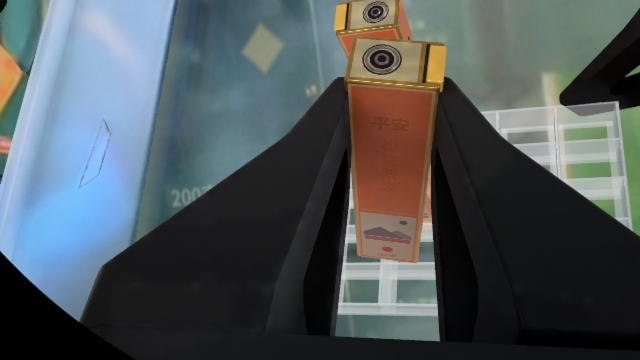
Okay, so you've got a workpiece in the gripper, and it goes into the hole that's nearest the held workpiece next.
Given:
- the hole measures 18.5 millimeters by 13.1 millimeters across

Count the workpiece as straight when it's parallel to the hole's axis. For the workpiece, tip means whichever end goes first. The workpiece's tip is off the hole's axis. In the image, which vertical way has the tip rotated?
Down
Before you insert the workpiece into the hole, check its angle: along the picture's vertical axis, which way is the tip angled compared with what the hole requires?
Down
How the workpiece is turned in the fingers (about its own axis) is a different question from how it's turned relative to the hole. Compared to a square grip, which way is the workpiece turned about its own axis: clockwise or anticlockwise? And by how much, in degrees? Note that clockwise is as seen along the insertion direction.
clockwise, 6°
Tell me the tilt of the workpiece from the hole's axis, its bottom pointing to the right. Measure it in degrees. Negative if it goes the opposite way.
-14
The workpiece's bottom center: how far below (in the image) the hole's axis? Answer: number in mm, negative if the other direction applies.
-4.1
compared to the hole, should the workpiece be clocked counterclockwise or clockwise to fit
counterclockwise
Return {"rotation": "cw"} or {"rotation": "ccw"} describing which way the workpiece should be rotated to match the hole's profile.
{"rotation": "ccw"}
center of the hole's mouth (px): [409, 283]
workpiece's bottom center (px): [389, 242]
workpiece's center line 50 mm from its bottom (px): [392, 151]
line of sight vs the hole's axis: 19°
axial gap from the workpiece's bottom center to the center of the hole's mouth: 28.7 mm
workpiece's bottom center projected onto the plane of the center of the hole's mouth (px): [408, 271]
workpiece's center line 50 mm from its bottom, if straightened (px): [340, 170]
